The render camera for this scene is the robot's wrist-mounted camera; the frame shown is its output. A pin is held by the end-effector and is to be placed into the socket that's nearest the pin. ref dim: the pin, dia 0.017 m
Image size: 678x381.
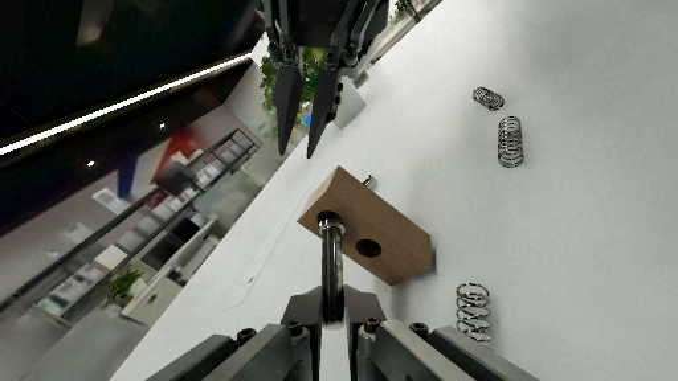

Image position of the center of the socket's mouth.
(330, 221)

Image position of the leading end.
(331, 225)

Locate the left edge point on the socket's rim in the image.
(317, 216)

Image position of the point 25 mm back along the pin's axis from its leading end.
(332, 263)

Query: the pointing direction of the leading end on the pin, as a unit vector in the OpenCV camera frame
[-0.03, -0.75, 0.66]

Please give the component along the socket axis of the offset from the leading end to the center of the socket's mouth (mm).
4.3

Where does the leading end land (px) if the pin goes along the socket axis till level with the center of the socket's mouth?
(333, 221)

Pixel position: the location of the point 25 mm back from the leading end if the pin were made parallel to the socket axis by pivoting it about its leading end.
(319, 257)

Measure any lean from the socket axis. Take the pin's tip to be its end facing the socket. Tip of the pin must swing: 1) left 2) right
2

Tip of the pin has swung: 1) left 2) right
1

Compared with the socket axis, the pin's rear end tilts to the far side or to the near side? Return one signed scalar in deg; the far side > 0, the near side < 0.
7

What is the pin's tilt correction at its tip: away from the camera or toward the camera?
The tip needs 7° away from the camera.

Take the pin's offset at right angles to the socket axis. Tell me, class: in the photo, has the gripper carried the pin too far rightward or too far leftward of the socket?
It has carried it too far rightward.

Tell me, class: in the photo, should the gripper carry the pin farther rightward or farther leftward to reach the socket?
It should carry it farther leftward.

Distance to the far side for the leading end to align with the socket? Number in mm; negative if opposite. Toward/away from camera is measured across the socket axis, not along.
1.1

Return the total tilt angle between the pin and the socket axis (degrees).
20
